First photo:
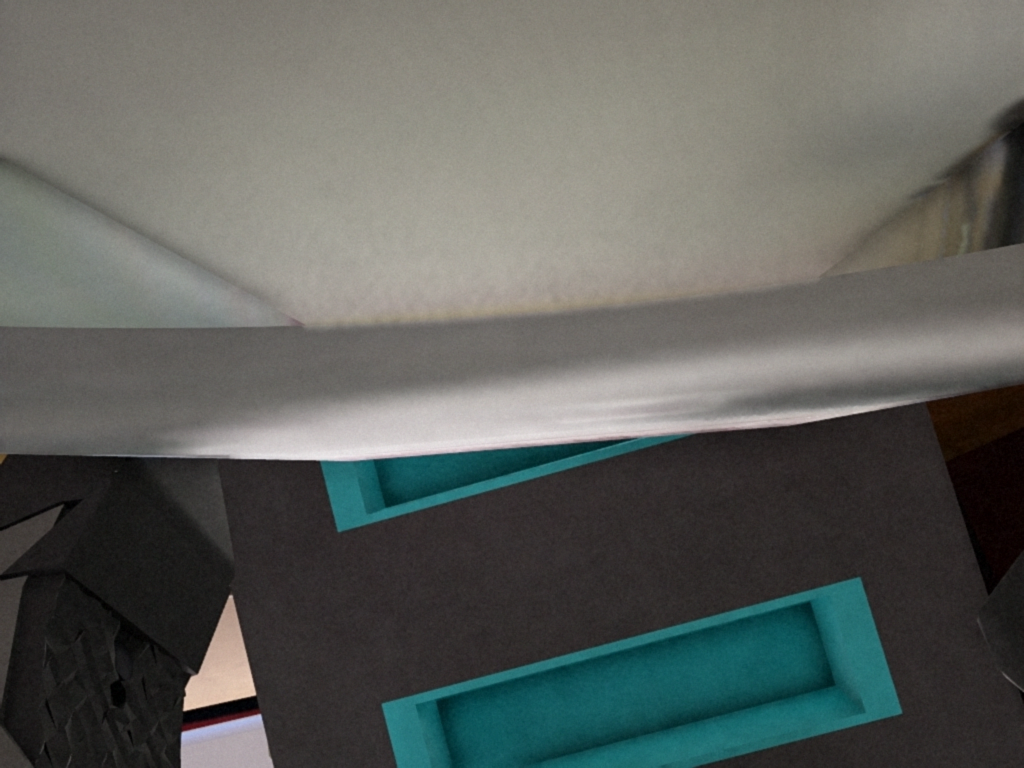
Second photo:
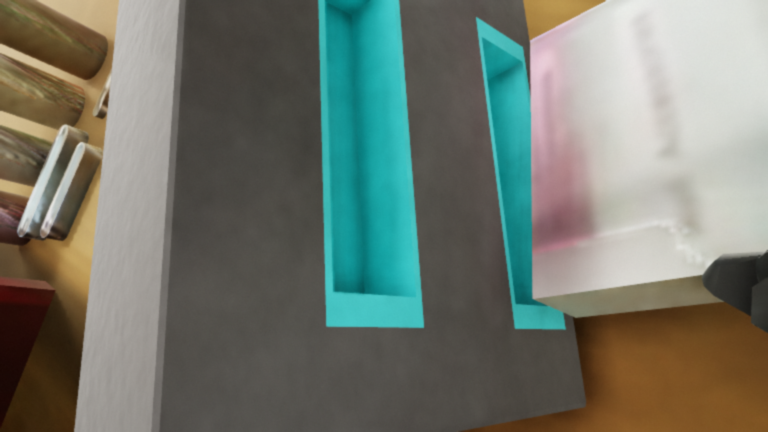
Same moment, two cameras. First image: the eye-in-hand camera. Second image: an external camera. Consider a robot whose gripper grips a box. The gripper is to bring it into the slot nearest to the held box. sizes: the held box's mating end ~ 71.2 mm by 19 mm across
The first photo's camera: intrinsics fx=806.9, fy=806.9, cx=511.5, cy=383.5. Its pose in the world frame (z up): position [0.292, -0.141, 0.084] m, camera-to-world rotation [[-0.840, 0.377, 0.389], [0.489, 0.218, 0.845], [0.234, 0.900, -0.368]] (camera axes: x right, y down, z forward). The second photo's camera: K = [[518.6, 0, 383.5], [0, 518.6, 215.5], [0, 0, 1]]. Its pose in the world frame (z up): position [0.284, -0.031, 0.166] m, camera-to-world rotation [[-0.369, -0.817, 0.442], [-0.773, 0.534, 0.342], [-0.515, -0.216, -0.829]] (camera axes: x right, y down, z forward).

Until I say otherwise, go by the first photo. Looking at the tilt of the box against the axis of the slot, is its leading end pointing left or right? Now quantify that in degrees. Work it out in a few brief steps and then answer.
Leading end at (562, 385)
50 mm back along its center line: (571, 335)
If it were straight, that would be at (560, 349)
The difference has a component of 11.5 px right
At about 9.9 px/mm, that's 11.5 / 9.9 = 1.2 mm
Its back end leans asin(1.2 / 50) = 1° that way, so its leading end points left
Final answer: Left, 1°
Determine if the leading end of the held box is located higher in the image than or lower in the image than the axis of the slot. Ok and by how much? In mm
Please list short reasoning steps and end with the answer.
Leading end at (562, 385), slot at (551, 404)
Gap along the axis ≈ 7.7 mm
Pushed straight in, it lands at (563, 388)
Its miss has a component of 16.4 px up in the image
Scale that way ≈ 5.79 px/mm
Offset = 16.4 / 5.79 = 2.8 mm
Final answer: Higher, 2.8 mm
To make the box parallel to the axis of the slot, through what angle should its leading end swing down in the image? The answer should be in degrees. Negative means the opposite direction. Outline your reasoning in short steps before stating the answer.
Leading end at (562, 385)
50 mm back along its center line: (571, 335)
If it were straight, that would be at (560, 349)
The difference has a component of 13.8 px up in the image
At about 9.81 px/mm, that's 13.8 / 9.81 = 1.4 mm
Its back end leans asin(1.4 / 50) = 2° that way, so its leading end points down in the image
Final answer: -2
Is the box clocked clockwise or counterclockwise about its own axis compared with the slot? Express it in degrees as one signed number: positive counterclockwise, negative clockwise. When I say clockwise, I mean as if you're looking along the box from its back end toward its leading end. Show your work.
Across its leading end, its midline runs from (347, 403) to (782, 366)
Matched to the slot, that would run from (353, 443) to (773, 326)
So it's rolled about 11° clockwise
Final answer: -11
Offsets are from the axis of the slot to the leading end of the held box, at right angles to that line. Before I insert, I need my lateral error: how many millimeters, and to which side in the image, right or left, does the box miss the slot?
2.1 mm, right
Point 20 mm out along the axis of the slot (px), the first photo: (548, 398)
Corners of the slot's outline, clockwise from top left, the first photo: (338, 406), (737, 293), (771, 403), (366, 515)
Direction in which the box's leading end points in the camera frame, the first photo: [0.04, 0.10, 0.99]
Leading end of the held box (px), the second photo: (551, 170)
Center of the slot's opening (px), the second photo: (519, 168)
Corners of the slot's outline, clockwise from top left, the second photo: (481, 36), (522, 61), (559, 307), (515, 304)
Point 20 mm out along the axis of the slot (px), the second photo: (592, 142)
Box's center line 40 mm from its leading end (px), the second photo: (734, 116)
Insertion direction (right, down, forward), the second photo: [-0.67, 0.24, 0.70]
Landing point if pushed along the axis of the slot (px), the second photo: (525, 179)
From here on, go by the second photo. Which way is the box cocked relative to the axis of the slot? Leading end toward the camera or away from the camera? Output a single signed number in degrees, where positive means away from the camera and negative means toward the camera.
0
